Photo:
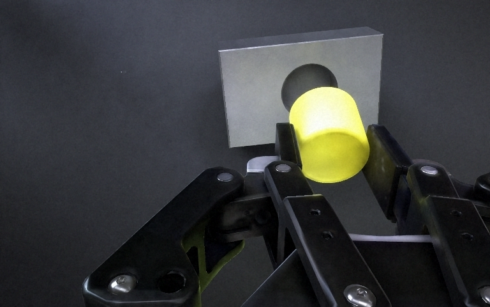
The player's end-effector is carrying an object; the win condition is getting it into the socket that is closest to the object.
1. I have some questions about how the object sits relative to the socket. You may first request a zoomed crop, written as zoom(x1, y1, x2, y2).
zoom(220, 0, 400, 180)
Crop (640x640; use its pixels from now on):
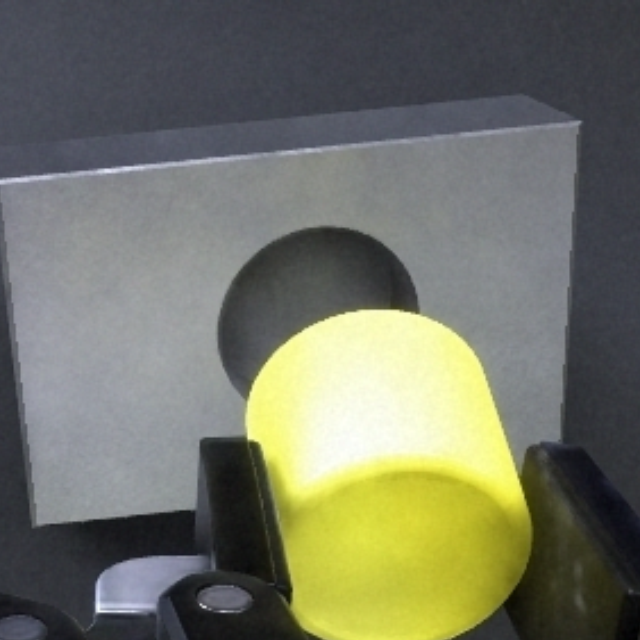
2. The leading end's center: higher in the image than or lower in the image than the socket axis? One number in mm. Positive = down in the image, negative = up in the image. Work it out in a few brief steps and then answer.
Leading end at [365, 413], socket at [318, 328]
Gap along the axis ≈ 45.9 mm
Pushed straight in, it lands at [297, 311]
Its miss has a component of 17.1 px up in the image
Scale that way ≈ 6.17 px/mm
Offset = 17.1 / 6.17 = 2.8 mm
So: -2.8
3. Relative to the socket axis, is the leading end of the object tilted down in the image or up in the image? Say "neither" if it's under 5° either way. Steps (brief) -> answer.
Leading end at [365, 413]
20 mm back along its center line: [387, 510]
If it were straight, that would be at [406, 472]
The difference has a component of 40.0 px down in the image
At about 7.91 px/mm, that's 40.0 / 7.91 = 5.1 mm
Its tail end leans asin(5.1 / 20) = 15° that way, so its leading end points up in the image
So: Up
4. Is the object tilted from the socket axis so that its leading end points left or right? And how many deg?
Right, 5°
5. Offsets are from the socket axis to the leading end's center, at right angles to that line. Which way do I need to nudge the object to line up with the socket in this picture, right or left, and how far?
Right, 3.5 mm
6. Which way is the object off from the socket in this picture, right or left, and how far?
Left, 3.5 mm
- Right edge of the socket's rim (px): [419, 326]
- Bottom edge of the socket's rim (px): [311, 424]
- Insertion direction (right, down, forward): [-0.06, -0.43, 0.90]
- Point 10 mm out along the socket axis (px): [332, 347]
